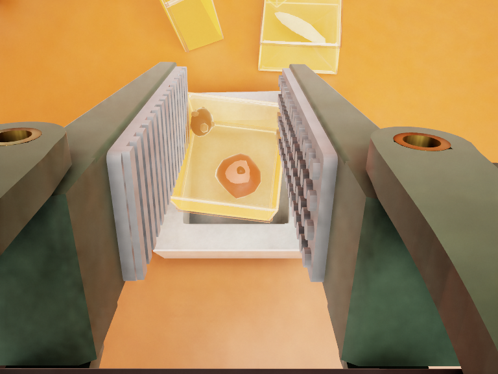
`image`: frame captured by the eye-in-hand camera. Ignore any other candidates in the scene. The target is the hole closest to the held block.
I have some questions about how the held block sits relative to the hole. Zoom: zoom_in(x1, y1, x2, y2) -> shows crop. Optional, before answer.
zoom_in(100, 50, 300, 250)
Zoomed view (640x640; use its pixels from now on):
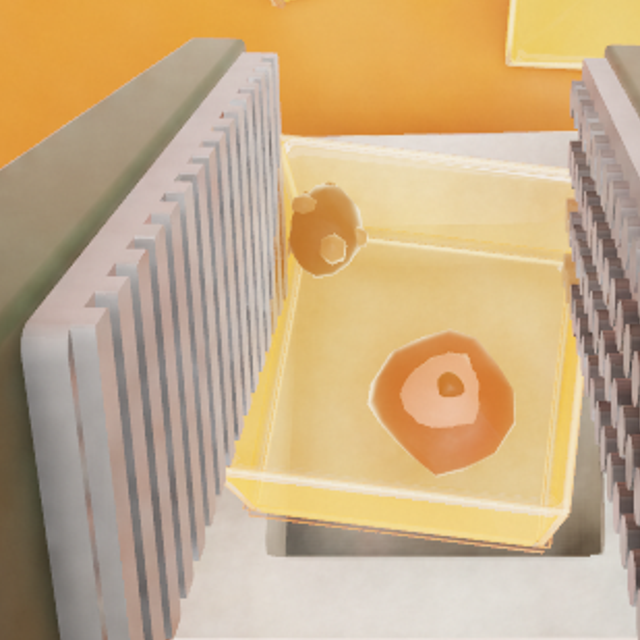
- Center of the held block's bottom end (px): [418, 383]
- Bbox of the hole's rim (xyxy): [264, 221, 605, 557]
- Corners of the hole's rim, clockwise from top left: [283, 227], [598, 221], [605, 555], [264, 557]
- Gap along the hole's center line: 2.6 mm
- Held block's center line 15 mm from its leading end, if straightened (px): [401, 322]
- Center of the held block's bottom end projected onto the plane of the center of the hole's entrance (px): [421, 392]

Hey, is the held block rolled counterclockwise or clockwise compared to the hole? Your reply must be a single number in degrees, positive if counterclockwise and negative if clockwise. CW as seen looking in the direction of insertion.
-7

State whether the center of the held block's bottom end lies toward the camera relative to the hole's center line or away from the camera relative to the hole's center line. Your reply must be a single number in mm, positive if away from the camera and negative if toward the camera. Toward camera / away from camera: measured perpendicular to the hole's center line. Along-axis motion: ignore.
-0.4

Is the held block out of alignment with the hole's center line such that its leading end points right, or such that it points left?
Left

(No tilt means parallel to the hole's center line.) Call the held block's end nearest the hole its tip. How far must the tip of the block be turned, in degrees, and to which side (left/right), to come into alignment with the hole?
4 degrees, right

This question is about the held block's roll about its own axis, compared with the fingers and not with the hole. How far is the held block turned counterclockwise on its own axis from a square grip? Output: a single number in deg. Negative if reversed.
-7
